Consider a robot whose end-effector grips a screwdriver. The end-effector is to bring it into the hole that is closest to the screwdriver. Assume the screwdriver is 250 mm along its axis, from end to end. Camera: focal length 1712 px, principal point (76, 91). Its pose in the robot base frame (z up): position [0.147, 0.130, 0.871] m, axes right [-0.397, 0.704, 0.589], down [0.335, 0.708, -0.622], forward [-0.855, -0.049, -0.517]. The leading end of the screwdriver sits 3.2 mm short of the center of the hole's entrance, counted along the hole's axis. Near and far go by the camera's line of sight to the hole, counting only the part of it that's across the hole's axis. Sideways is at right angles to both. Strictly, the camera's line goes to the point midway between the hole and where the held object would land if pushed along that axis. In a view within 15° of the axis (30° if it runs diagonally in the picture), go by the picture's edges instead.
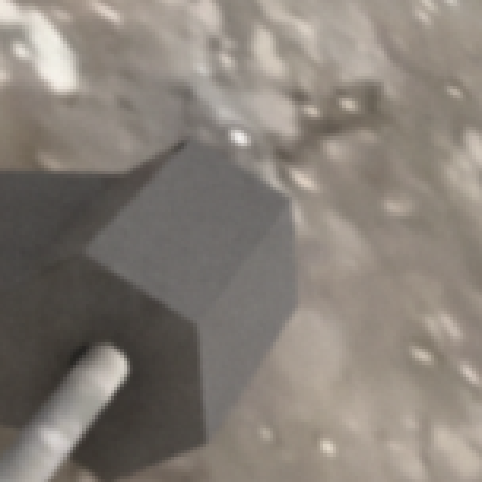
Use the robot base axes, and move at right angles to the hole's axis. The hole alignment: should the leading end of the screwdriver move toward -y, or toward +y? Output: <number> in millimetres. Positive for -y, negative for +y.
0.1
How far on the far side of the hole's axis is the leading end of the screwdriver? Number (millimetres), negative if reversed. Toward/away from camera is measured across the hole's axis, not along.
-5.2
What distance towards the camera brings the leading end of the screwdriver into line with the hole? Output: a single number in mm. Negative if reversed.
-5.2
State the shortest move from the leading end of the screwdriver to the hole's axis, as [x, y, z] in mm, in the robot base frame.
[0.0, -0.1, -5.3]
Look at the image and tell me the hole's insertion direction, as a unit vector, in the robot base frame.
[-1.00, 0.00, 0.00]
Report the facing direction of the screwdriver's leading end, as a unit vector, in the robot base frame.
[-1.00, 0.00, -0.01]
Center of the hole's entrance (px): (95, 371)
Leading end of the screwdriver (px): (106, 364)
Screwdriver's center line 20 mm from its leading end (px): (62, 419)
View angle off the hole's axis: 37 degrees
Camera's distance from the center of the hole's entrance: 31.9 cm
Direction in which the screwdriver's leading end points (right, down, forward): [0.39, -0.33, 0.86]
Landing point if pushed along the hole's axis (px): (113, 356)
